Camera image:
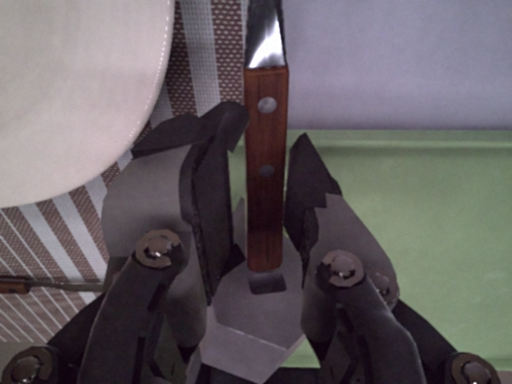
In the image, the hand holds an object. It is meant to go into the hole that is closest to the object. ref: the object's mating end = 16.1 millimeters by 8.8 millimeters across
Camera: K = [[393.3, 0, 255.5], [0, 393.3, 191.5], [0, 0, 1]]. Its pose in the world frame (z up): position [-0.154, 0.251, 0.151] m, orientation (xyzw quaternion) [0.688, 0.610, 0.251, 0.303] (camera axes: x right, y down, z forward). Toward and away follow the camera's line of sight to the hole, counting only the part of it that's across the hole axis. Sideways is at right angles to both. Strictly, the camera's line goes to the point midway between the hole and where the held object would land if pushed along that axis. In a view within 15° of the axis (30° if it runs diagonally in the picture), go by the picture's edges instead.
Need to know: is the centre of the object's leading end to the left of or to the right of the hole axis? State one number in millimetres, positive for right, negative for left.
-5.1
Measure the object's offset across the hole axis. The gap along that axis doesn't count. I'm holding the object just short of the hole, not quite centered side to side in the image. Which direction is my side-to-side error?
Leftward.
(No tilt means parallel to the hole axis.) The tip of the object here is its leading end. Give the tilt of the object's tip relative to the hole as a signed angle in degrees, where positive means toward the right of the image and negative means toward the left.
+13°
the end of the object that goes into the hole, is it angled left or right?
right
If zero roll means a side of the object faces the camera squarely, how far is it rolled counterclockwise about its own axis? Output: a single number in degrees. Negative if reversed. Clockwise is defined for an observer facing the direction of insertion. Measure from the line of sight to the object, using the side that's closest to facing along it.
+9
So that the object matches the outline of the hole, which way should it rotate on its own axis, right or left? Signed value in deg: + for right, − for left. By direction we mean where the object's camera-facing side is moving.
+7
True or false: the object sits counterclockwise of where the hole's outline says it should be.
False.
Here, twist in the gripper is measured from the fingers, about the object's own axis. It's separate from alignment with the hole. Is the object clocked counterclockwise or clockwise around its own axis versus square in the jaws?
counterclockwise
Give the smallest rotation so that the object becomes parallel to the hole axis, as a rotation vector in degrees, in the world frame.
[0, 0, -14]
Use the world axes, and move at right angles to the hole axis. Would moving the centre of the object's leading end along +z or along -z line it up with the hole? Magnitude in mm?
+z, 7.2 mm
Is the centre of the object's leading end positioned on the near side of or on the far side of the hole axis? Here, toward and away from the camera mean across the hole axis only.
far side
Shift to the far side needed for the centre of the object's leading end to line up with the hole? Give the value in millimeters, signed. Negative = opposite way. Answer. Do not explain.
-5.7
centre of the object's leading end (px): (263, 263)
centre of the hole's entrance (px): (267, 283)
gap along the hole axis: 4.2 mm
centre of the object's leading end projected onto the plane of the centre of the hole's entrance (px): (261, 268)
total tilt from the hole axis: 14 degrees
